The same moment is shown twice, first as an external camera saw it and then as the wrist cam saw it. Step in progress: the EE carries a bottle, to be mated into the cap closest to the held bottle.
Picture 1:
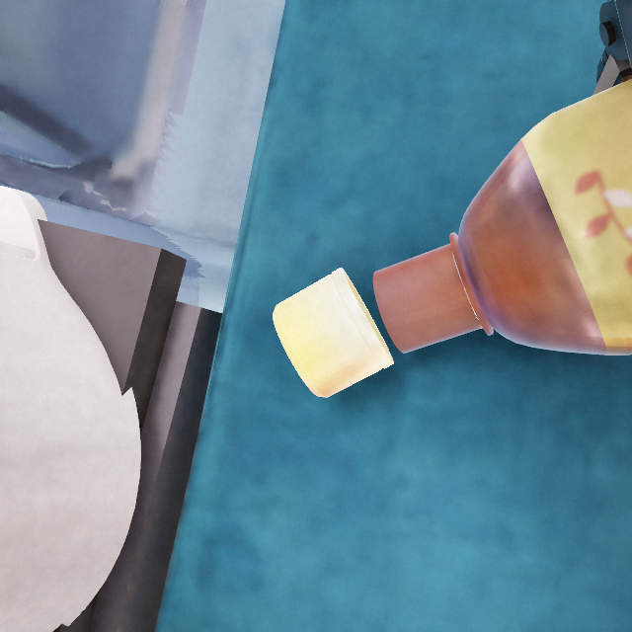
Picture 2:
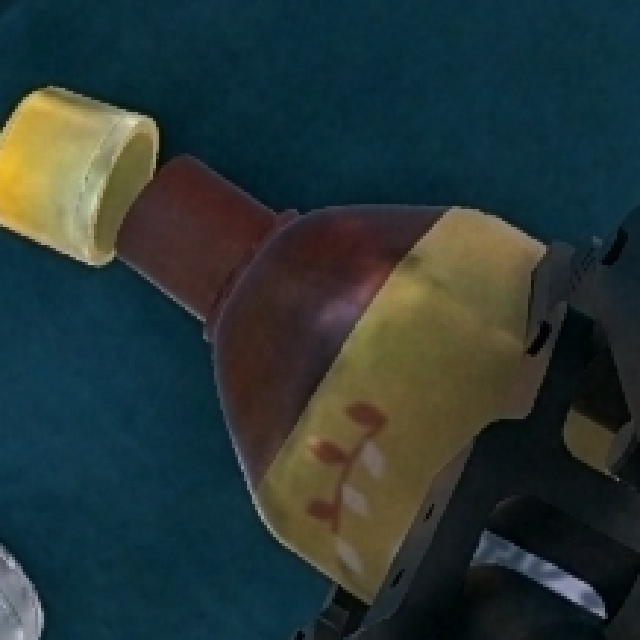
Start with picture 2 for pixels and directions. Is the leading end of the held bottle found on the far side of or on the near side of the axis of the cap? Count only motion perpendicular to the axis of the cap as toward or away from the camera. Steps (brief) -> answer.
Picture 2: leading end at (155, 207), cap at (125, 192)
Picture 1: leading end at (390, 312), cap at (367, 315)
Let g be the gap along the axis, d the offset away from picture 2's camera, and s the offset downward in picture 2
s ≈ 0.6 mm
In picture 2 it looks 6.7 mm out along the axis: 0.96 g + 0.29 d = 6.7
In picture 1 it looks 2.4 mm across the axis (down is positive): 0.56 d + 0.83 s = 2.4
Solving: g = 6.0 mm, d = 3.4 mm
=> Far side
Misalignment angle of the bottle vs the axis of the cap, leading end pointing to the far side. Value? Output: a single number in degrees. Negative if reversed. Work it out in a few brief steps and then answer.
If it were straight, the bottle would be seen about 75° from end-on
It's seen about 70° from end-on
Its tail end leans 75 - 70 = 5° to the near side, so its leading end points to the far side
=> 5
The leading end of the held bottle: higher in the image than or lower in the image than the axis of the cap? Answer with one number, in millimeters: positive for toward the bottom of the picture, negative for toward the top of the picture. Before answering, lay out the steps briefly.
Leading end at (155, 207), cap at (125, 192)
Gap along the axis ≈ 6.0 mm
Pushed straight in, it lands at (128, 197)
Its miss has a component of 3.0 px toward the bottom of the picture
Scale that way ≈ 5.04 px/mm
Offset = 3.0 / 5.04 = 0.6 mm
=> 0.6
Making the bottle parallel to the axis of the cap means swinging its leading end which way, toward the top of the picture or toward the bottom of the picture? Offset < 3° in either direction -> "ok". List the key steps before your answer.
Leading end at (155, 207)
50 mm back along its center line: (366, 350)
If it were straight, that would be at (395, 293)
The difference has a component of 63.0 px toward the bottom of the picture
At about 5.35 px/mm, that's 63.0 / 5.35 = 11.8 mm
Its tail end leans asin(11.8 / 50) = 14° that way, so its leading end points toward the top of the picture
=> Down
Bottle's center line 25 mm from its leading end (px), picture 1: (474, 281)
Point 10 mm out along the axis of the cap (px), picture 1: (398, 298)
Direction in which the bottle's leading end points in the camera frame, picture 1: [-0.88, 0.34, 0.33]
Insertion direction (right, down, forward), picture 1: [-0.87, 0.48, 0.12]
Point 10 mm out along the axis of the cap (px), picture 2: (171, 209)
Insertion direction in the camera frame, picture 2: [-0.92, -0.31, 0.25]
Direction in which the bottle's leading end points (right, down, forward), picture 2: [-0.78, -0.51, 0.36]
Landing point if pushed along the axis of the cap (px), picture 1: (372, 322)
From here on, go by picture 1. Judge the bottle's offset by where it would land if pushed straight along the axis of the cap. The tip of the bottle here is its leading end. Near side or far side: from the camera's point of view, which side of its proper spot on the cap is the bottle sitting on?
Far side
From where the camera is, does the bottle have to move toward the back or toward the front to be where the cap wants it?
front
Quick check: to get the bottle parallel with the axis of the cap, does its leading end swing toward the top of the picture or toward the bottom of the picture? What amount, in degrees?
8° down
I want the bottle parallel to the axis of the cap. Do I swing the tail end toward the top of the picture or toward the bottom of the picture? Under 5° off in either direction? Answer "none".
Up
